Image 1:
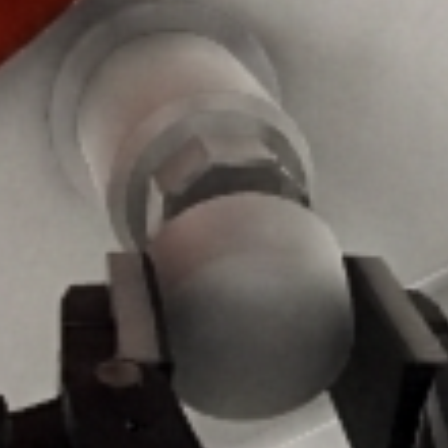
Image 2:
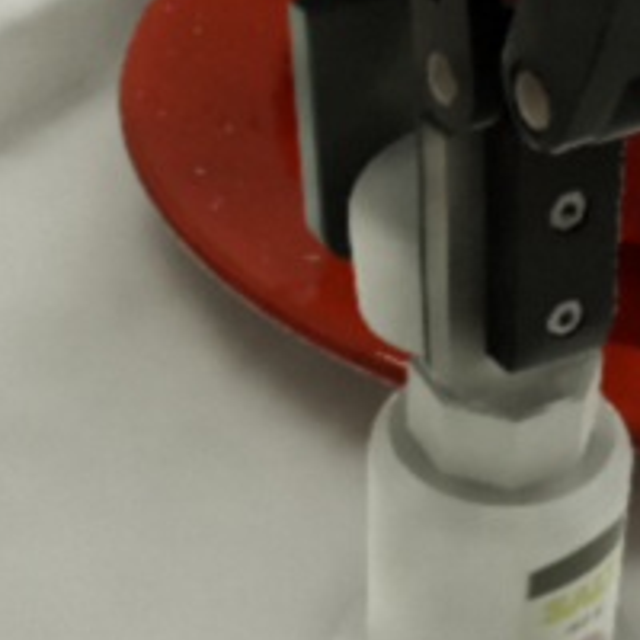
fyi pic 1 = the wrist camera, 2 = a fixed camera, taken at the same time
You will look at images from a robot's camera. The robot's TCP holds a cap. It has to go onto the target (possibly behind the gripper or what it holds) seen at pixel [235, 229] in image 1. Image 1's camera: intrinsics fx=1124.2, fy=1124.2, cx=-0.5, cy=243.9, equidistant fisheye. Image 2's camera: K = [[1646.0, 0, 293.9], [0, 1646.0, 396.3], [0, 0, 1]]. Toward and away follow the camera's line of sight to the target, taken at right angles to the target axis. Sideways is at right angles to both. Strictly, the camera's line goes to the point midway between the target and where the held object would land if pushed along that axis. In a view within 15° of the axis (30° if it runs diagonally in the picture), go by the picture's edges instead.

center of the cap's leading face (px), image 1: [240, 285]
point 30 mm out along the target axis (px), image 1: [283, 311]
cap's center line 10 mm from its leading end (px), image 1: [249, 324]
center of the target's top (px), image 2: [505, 356]
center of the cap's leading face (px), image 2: [478, 277]
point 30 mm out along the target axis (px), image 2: [517, 172]
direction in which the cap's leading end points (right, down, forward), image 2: [0.22, 0.73, 0.65]
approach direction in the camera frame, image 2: [0.04, 0.75, 0.67]
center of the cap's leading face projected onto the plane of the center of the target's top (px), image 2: [474, 356]
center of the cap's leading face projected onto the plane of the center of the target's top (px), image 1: [221, 250]
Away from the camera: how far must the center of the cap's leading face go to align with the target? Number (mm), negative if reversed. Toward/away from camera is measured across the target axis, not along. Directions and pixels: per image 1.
-2.1
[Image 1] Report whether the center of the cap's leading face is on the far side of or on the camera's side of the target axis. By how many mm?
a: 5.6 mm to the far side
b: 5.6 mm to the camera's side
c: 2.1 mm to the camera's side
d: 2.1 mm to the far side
d
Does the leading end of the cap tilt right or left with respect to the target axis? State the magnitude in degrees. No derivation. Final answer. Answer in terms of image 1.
9° right
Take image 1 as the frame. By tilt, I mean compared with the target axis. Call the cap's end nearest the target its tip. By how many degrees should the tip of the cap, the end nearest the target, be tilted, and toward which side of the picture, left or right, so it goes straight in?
9° to the left
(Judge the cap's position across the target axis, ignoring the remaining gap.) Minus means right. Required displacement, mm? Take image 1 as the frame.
-3.6 mm
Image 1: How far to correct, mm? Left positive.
-3.6 mm
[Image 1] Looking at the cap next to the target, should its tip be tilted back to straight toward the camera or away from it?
Its tip should be tilted back away from the camera.
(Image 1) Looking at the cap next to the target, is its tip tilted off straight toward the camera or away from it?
Its tip is tilted off toward the camera.
